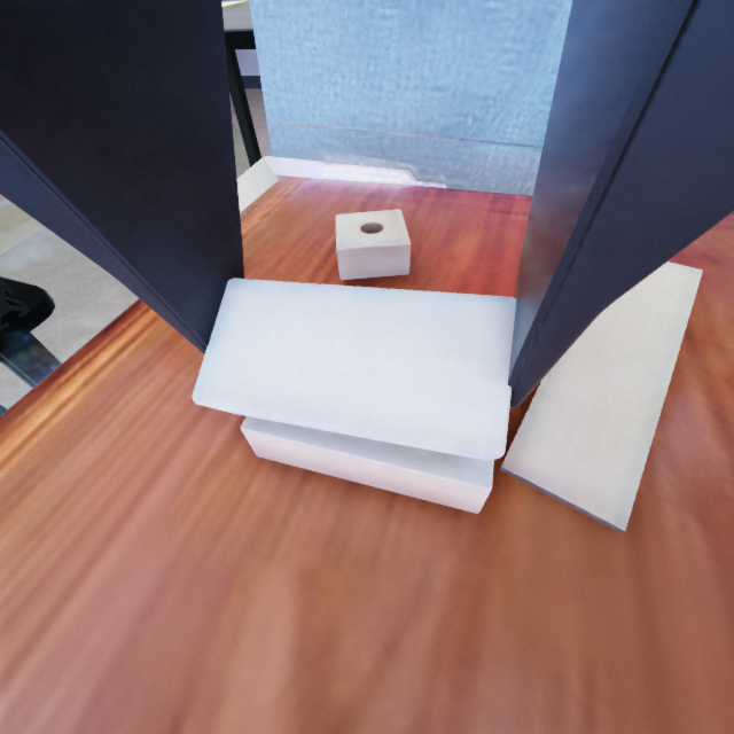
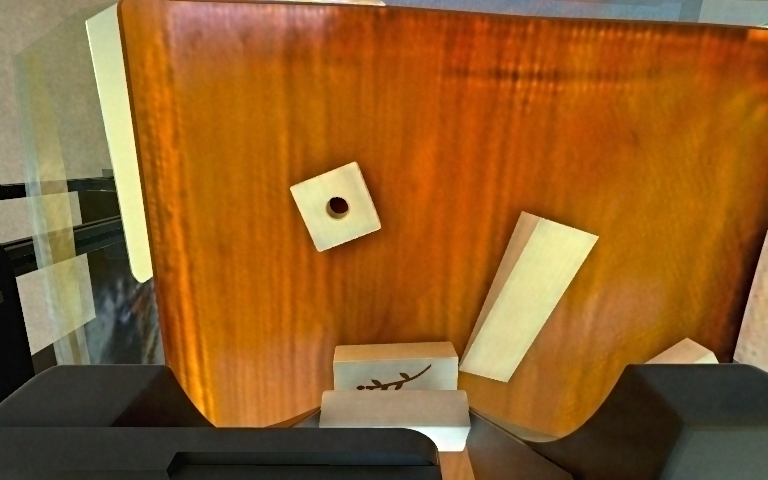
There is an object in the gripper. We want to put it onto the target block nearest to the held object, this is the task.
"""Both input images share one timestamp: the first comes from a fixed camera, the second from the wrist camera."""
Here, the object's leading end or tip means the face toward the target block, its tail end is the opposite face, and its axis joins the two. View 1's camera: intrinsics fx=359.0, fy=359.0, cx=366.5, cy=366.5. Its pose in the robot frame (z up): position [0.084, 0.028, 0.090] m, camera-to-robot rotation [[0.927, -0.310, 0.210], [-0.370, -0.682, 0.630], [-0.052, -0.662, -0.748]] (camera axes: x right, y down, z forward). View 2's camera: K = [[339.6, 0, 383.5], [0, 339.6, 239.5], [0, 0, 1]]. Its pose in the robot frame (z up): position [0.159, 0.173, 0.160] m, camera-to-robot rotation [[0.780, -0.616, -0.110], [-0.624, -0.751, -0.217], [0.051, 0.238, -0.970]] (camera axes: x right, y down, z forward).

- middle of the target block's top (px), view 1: [372, 405]
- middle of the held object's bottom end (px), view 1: [361, 372]
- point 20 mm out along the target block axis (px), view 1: [368, 350]
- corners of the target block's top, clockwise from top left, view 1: [287, 344], [500, 382], [493, 491], [236, 428]
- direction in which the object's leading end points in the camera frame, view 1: [0.23, 0.27, 0.94]
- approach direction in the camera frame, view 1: [0.05, 0.66, 0.75]
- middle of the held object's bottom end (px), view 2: [394, 404]
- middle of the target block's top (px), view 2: [396, 386]
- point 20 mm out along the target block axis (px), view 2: [400, 416]
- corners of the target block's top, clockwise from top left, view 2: [332, 361], [459, 356], [456, 409], [335, 415]
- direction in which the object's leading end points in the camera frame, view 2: [0.01, -0.65, 0.76]
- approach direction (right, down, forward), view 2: [-0.05, -0.24, 0.97]
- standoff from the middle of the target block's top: 12.3 mm
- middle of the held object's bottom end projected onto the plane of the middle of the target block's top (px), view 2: [392, 386]
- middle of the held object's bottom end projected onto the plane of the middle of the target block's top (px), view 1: [364, 403]
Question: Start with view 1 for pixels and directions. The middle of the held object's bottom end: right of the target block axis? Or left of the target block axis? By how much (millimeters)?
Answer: left, 1.9 mm
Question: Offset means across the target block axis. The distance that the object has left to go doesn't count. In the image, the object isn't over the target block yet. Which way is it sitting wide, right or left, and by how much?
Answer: Left, 1.9 mm
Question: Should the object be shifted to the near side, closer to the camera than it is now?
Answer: Yes
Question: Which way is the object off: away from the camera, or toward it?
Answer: away
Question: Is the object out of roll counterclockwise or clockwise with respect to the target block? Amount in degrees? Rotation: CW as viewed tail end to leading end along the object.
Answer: counterclockwise, 1°
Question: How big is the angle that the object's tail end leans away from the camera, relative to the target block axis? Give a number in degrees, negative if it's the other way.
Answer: -24
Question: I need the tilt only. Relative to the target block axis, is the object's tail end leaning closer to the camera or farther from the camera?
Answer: closer
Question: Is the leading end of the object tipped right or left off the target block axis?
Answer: right
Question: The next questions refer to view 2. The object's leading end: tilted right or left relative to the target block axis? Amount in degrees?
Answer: right, 6°
